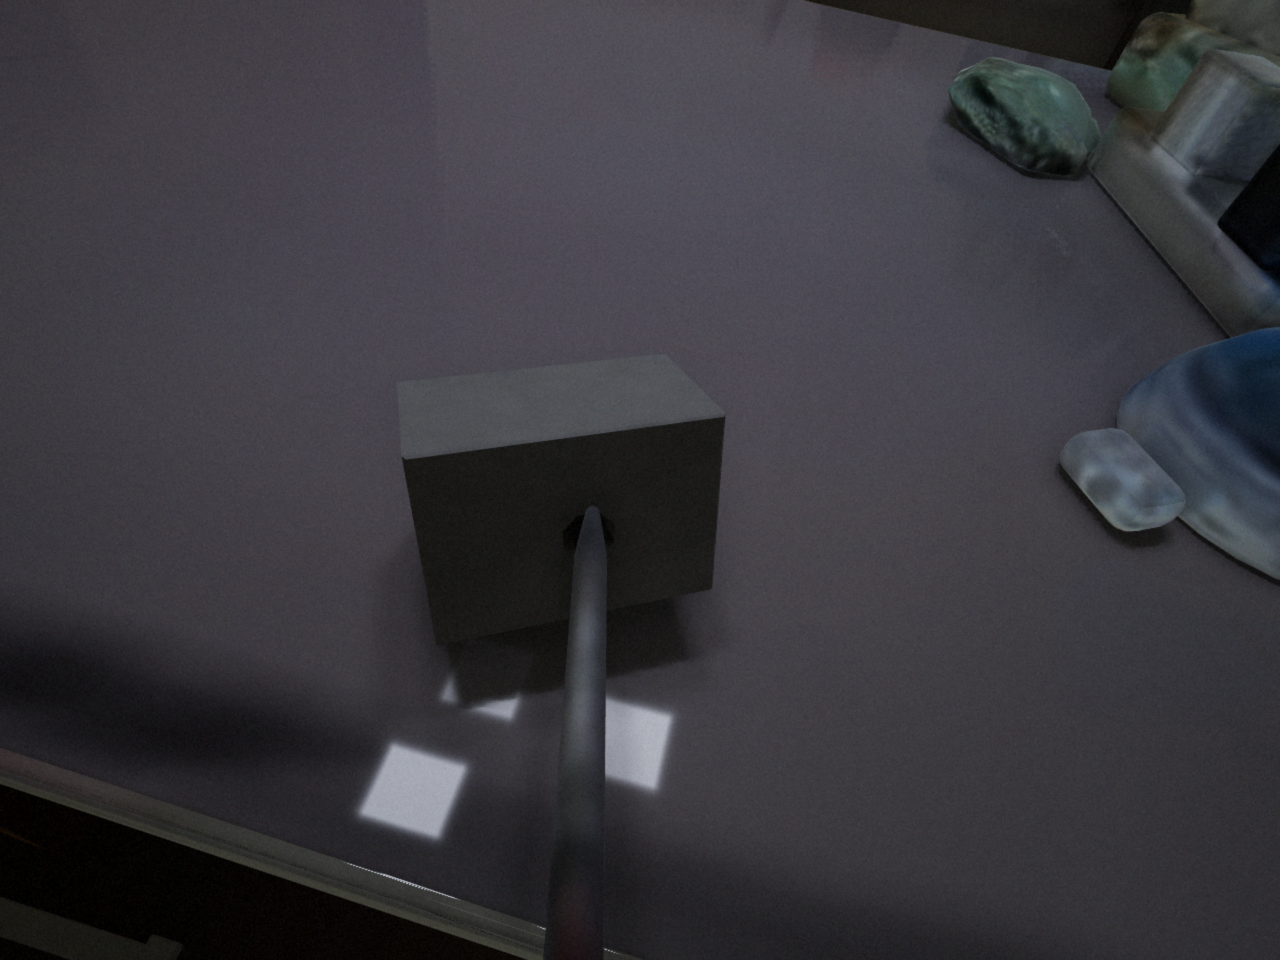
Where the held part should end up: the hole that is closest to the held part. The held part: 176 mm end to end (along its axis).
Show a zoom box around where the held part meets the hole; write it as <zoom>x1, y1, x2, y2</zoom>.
<zoom>510, 410, 720, 620</zoom>
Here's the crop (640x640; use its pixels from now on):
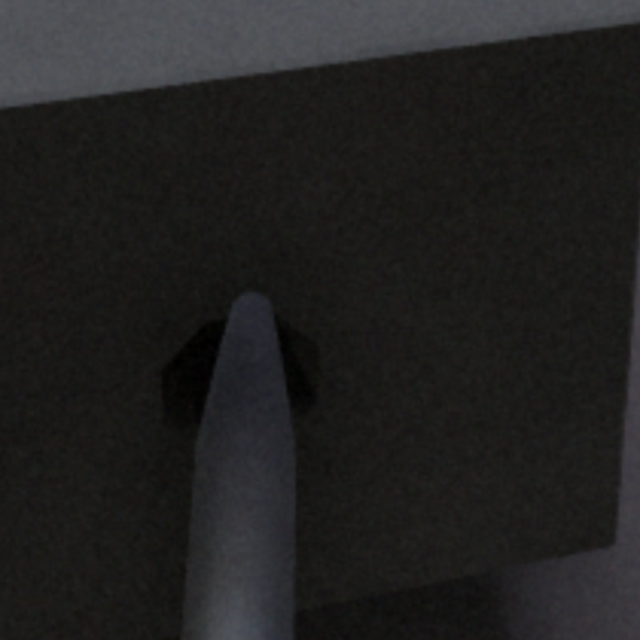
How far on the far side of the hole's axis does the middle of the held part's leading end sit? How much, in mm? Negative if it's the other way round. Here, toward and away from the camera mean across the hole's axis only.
-9
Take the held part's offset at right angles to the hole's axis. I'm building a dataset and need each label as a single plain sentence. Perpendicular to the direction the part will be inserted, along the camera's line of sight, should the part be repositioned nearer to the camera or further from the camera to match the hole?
It should be repositioned further from the camera.
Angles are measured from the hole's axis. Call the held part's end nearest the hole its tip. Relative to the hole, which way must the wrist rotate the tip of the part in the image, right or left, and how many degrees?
Left, 15 degrees
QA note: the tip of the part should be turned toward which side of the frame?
Left
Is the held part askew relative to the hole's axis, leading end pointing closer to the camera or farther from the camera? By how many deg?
6° farther
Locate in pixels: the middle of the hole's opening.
(241, 386)
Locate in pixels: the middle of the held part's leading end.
(252, 306)
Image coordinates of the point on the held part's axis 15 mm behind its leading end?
(247, 432)
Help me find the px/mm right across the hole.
13.9
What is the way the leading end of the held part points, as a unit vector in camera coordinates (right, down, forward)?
[-0.04, -0.49, 0.87]
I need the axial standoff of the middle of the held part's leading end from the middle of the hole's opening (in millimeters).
4
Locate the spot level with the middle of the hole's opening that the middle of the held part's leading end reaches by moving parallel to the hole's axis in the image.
(237, 276)
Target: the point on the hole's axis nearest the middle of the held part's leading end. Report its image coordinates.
(255, 417)
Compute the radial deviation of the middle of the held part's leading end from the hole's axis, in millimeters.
9
